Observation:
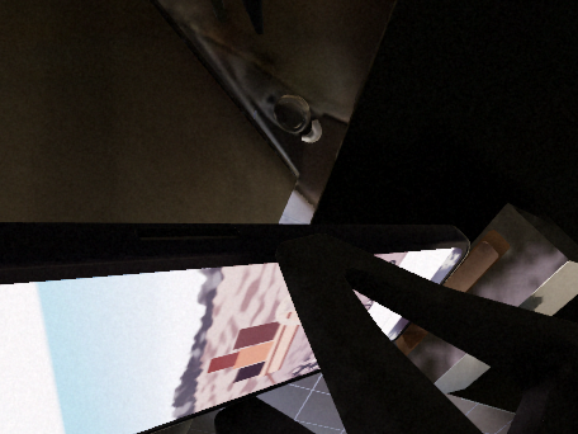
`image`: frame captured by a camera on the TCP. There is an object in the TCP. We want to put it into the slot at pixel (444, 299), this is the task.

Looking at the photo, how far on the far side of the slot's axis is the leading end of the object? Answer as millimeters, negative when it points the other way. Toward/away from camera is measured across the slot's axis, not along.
-12.4

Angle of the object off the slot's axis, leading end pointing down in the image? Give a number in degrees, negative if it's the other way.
-11

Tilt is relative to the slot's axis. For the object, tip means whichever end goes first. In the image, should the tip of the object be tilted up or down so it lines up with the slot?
down

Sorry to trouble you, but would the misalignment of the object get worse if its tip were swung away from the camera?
Yes

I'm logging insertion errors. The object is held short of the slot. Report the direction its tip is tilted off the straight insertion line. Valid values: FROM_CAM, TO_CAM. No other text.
FROM_CAM

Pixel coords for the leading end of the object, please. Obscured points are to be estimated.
[425, 292]

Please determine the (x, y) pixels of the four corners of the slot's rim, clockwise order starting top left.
[484, 238], [500, 255], [409, 350], [400, 333]

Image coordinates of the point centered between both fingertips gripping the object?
[258, 340]

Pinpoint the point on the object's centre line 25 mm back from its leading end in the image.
[389, 300]

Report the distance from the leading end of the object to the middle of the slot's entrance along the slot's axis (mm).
31.0 mm

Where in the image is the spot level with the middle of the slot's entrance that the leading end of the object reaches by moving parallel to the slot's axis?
[462, 295]

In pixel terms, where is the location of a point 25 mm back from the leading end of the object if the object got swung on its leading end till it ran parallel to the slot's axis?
[388, 289]

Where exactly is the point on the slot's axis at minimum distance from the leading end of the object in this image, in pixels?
[406, 296]
